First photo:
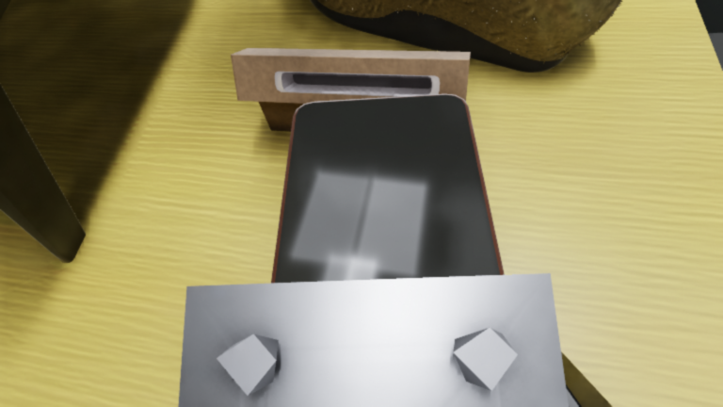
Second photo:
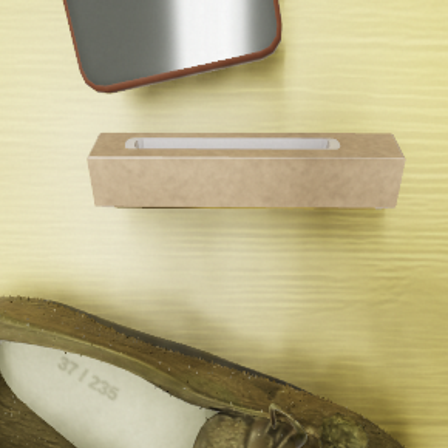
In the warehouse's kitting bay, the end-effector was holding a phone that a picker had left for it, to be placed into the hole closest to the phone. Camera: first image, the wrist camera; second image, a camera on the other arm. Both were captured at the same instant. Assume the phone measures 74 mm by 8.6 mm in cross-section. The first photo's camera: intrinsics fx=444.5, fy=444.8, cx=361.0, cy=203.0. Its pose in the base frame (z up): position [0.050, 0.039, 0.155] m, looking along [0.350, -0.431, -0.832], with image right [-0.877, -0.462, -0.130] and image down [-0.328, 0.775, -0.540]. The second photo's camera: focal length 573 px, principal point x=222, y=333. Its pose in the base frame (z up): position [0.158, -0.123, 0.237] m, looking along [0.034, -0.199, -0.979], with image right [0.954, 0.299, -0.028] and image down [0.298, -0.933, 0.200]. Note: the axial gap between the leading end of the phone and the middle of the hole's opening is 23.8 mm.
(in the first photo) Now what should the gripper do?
Swing the phone's back end 12° left and 25° up in the image, pivoting on its leading end. Shift the phone 17.1 mm left and 1.6 mm up in the image. Then push it straight in.
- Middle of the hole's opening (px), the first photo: x=354, y=84
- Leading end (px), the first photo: x=379, y=103
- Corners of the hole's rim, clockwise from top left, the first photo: x=280, y=72, x=432, y=76, x=431, y=97, x=282, y=91
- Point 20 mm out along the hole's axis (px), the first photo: x=343, y=94
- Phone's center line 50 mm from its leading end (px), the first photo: x=382, y=194
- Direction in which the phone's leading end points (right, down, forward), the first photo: [0.00, -0.80, 0.59]
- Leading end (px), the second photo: x=184, y=76
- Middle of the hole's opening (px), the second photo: x=231, y=143
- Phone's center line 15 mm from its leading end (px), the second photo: x=175, y=31
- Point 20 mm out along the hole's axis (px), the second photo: x=231, y=89
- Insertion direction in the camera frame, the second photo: [0.01, 0.76, 0.65]
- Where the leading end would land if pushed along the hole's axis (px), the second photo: x=187, y=141
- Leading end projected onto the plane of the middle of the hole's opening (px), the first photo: x=388, y=89
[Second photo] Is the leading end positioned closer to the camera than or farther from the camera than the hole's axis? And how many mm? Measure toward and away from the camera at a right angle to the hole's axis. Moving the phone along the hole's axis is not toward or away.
Farther, 2.9 mm
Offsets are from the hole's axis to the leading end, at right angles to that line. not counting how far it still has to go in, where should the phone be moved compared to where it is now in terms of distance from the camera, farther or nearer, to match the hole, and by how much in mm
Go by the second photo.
nearer, 2.9 mm
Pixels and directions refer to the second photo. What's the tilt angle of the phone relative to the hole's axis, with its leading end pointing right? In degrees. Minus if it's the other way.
10
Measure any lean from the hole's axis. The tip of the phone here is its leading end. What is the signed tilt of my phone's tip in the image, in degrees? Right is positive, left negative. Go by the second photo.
10°
